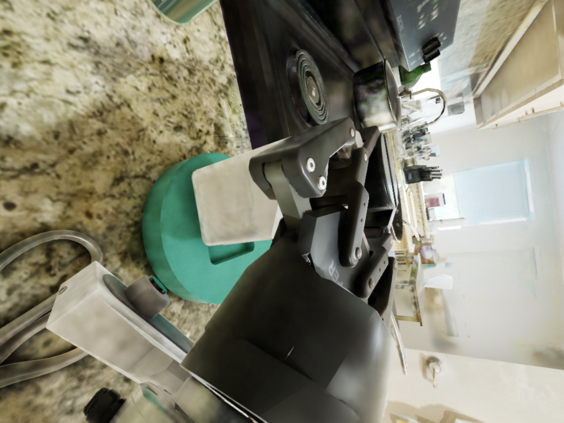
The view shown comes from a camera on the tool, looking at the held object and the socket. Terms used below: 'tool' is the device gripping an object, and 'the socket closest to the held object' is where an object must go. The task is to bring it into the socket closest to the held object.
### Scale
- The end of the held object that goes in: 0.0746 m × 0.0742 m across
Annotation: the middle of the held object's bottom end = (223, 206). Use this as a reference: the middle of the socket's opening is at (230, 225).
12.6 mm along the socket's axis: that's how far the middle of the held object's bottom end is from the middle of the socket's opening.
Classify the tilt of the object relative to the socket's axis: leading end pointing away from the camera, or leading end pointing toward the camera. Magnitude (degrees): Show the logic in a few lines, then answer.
If it were straight, the object would be seen about 45° from end-on
It's seen about 46° from end-on
Its tail end leans 46 - 45 = 1° away from the camera, so its leading end points toward the camera
Final answer: 1 degree toward
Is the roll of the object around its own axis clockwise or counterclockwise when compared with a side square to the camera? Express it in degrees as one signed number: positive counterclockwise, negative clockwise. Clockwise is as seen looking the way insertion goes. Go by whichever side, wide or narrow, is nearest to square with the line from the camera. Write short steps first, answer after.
Across its leading end, its midline runs from (217, 173) to (228, 239)
Square to the camera, that would run from (215, 173) to (230, 239)
So it's rolled about 5° clockwise
Final answer: -5
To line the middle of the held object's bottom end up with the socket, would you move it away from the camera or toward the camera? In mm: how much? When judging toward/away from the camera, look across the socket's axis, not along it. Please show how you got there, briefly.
Leading end at (223, 206), socket at (230, 225)
Gap along the axis ≈ 12.6 mm
Pushed straight in, it lands at (214, 208)
Its miss has a component of 12.3 px toward the camera
Scale that way ≈ 0.65 px/mm
Offset = 12.3 / 0.65 = 18.9 mm
Final answer: 18.9 mm away
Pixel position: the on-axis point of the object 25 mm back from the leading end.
(240, 202)
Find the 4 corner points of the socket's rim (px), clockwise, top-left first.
(198, 195), (245, 192), (255, 250), (211, 266)
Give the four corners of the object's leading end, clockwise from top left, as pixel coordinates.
(189, 171), (239, 175), (249, 234), (202, 246)
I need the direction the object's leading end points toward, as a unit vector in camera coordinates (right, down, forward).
[-0.84, 0.15, 0.52]
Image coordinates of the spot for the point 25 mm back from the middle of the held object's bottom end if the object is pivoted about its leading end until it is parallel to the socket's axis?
(240, 203)
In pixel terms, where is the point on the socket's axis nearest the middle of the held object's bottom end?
(238, 224)
